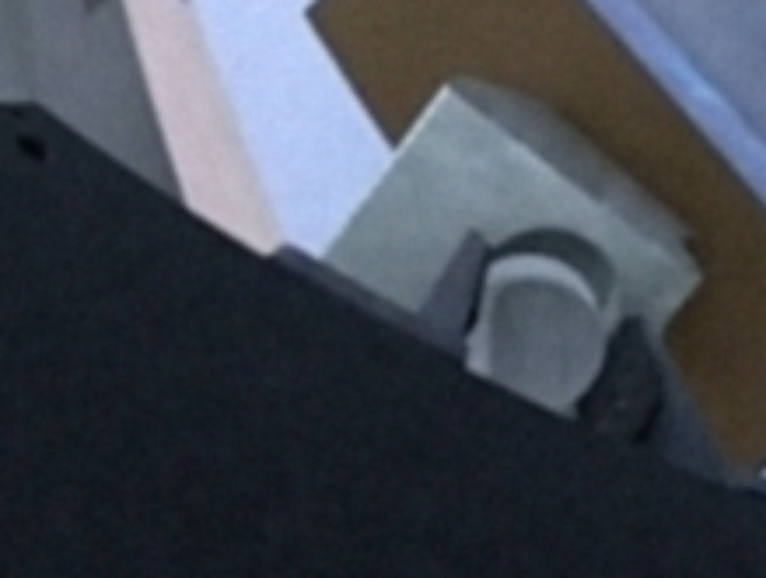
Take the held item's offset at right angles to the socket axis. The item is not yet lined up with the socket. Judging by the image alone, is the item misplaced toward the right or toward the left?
Toward the left
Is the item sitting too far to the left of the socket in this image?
Yes
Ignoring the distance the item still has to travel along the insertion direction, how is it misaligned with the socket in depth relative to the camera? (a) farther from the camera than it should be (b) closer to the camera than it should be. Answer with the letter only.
a
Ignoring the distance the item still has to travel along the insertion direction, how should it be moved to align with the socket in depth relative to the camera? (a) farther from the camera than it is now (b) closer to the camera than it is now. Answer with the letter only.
b
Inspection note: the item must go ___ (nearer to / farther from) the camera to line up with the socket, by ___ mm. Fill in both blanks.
Nearer to, 2.9 mm
